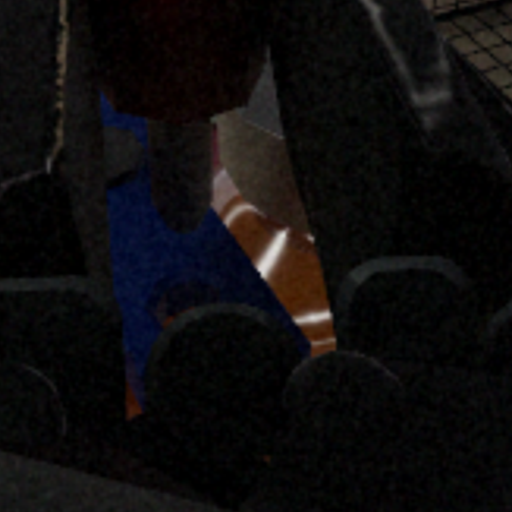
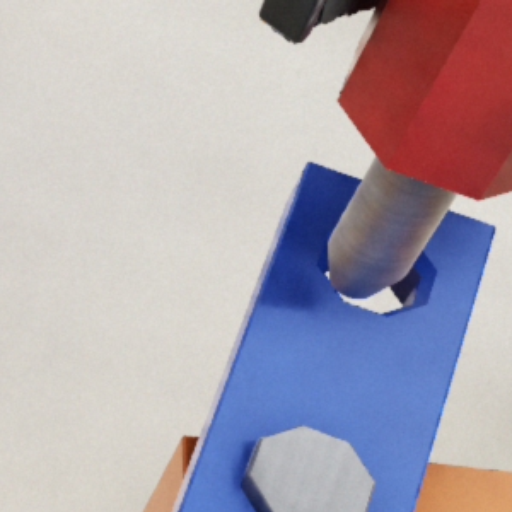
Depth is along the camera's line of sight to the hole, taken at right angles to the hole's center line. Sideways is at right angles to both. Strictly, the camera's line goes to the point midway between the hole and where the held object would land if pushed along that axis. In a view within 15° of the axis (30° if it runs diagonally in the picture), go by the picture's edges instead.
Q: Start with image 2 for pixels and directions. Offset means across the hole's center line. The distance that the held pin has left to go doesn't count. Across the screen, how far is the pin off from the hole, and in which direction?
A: 1 mm to the left
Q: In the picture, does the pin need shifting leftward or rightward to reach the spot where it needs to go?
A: It needs shifting rightward.
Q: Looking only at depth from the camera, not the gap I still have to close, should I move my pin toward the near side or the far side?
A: Toward the far side.
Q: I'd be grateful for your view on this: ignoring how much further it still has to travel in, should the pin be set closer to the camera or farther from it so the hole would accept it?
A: farther
